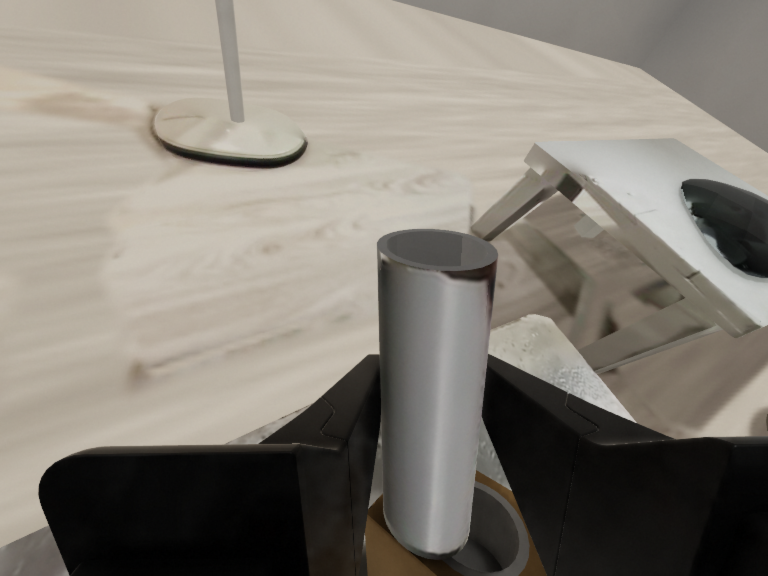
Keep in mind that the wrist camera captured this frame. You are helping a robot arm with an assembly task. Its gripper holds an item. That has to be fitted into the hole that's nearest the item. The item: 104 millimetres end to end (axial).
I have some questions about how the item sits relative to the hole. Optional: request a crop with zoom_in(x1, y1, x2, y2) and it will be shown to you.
zoom_in(240, 156, 660, 576)
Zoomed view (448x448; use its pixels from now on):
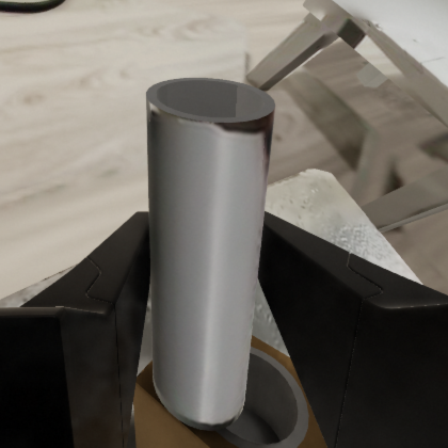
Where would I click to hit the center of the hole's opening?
(245, 390)
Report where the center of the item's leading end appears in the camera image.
(196, 383)
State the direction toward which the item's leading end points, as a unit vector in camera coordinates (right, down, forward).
[0.02, 0.94, 0.33]
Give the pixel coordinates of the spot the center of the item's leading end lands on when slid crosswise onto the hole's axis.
(245, 388)
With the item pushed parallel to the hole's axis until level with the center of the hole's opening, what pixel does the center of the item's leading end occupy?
(196, 385)
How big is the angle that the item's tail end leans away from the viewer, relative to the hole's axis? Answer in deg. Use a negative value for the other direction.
0
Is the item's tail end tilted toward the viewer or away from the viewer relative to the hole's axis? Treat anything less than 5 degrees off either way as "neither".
neither
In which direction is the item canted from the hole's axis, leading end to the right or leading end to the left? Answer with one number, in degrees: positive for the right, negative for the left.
-1
